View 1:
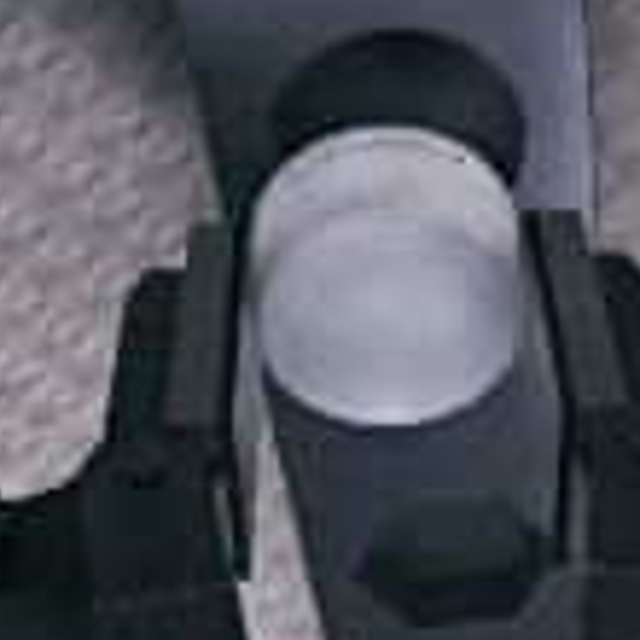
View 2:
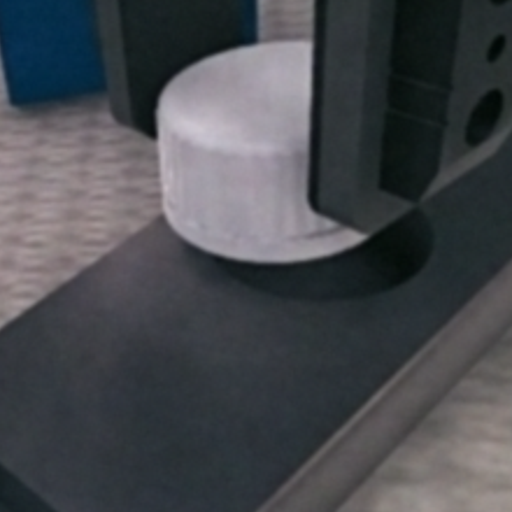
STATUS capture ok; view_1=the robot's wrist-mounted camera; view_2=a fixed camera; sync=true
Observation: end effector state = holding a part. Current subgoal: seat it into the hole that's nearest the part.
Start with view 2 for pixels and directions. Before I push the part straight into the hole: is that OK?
No. Move the part 0.61 cm right and 0.42 cm to the far side. Then push it straight in.
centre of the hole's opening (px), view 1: (395, 145)
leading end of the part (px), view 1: (384, 236)
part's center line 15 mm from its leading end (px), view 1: (388, 312)
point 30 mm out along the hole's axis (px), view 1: (407, 290)
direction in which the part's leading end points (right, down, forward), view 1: [-0.07, -0.63, 0.77]
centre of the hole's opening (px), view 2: (315, 232)
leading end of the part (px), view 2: (273, 197)
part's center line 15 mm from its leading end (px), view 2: (272, 107)
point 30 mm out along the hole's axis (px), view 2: (322, 54)
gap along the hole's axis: 0.95 cm
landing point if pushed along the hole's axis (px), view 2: (273, 248)
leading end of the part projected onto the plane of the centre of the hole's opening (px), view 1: (381, 193)
